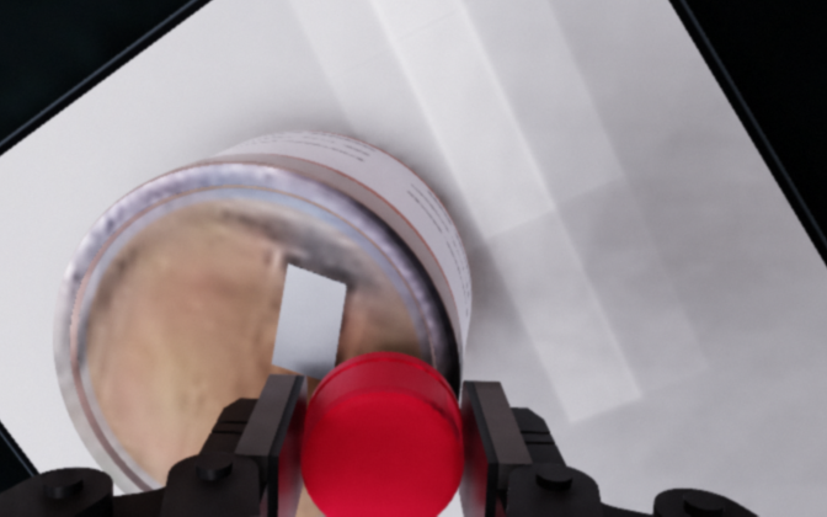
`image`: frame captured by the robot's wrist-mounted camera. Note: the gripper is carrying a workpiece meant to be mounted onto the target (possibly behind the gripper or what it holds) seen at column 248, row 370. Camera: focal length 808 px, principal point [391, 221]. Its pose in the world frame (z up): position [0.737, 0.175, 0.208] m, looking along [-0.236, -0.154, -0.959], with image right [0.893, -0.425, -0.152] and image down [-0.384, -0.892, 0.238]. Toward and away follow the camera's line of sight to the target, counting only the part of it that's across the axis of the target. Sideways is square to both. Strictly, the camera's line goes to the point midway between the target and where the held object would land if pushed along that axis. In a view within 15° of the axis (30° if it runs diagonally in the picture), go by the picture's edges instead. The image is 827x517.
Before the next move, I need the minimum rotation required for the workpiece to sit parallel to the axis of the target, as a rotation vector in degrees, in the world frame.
[-4, -7, 0]
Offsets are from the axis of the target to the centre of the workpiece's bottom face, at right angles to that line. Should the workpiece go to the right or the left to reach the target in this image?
The left
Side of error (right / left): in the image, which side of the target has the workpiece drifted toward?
Right
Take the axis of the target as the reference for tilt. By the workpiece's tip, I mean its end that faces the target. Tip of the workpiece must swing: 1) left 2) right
2
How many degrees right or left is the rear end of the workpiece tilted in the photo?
8° right.
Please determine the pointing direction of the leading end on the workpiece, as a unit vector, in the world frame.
[-0.13, 0.07, -0.99]
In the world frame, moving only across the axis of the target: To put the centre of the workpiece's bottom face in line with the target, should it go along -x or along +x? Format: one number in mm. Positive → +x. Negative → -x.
-23
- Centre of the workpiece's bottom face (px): [383, 424]
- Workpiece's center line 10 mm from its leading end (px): [382, 452]
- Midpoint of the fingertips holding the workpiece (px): [383, 440]
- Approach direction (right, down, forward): [0.15, -0.24, 0.96]
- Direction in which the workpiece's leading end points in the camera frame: [0.01, -0.25, 0.97]
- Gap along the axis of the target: 7 mm
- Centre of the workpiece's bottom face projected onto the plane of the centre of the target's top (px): [388, 409]
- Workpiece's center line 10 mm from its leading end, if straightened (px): [374, 451]
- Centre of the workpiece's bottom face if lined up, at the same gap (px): [237, 383]
